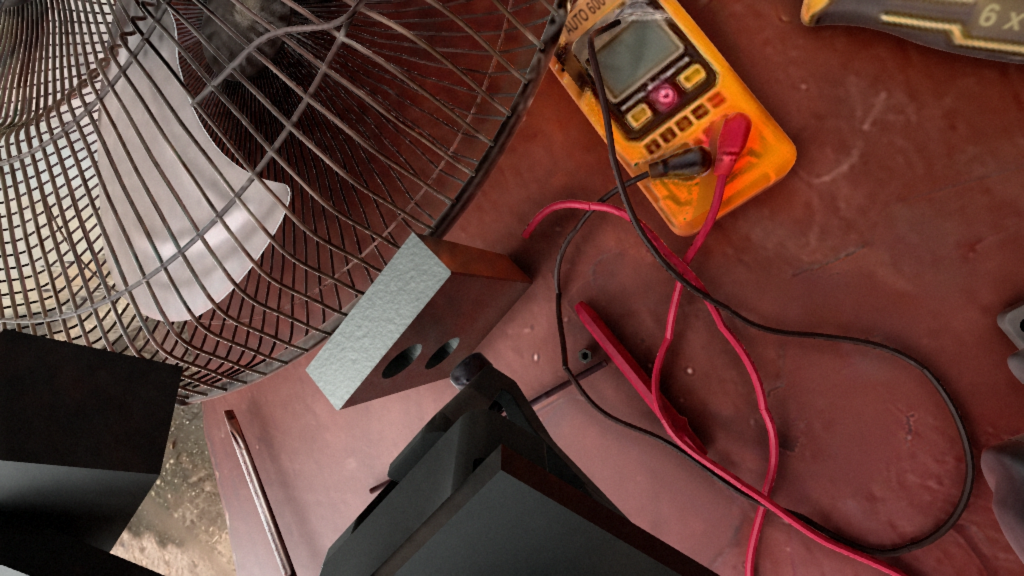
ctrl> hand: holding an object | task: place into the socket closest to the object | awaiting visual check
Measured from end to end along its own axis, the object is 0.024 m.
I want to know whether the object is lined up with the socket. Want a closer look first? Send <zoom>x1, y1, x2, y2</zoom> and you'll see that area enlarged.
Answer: <zoom>390, 260, 540, 410</zoom>
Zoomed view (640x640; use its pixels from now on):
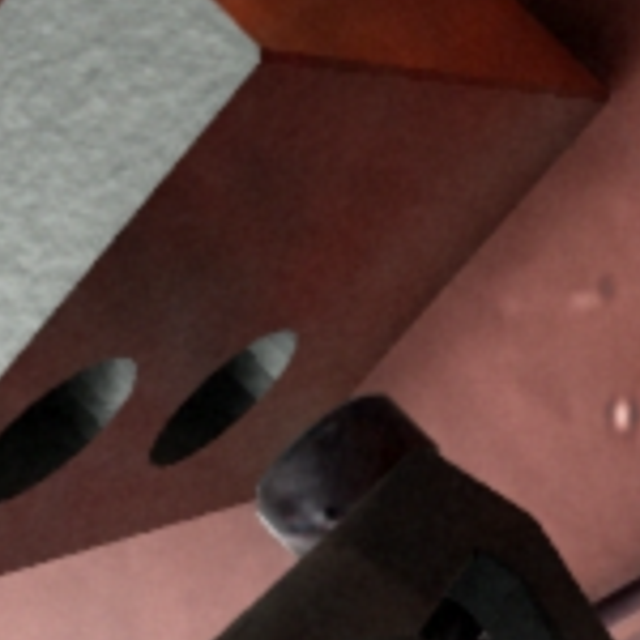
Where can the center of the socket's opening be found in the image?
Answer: (223, 399)
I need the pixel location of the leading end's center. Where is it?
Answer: (312, 444)
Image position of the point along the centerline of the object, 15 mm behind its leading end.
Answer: (419, 562)
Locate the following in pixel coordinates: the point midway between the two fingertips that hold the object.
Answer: (430, 554)
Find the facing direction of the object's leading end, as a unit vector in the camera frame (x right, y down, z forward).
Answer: [-0.68, -0.68, 0.28]
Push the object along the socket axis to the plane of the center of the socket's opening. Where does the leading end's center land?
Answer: (232, 355)
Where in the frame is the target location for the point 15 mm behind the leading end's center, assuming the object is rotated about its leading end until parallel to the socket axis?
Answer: (419, 562)
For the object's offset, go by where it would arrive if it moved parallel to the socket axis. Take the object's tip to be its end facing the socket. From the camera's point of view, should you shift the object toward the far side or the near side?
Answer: The far side
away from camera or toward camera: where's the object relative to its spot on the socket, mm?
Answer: toward camera, 9.1 mm
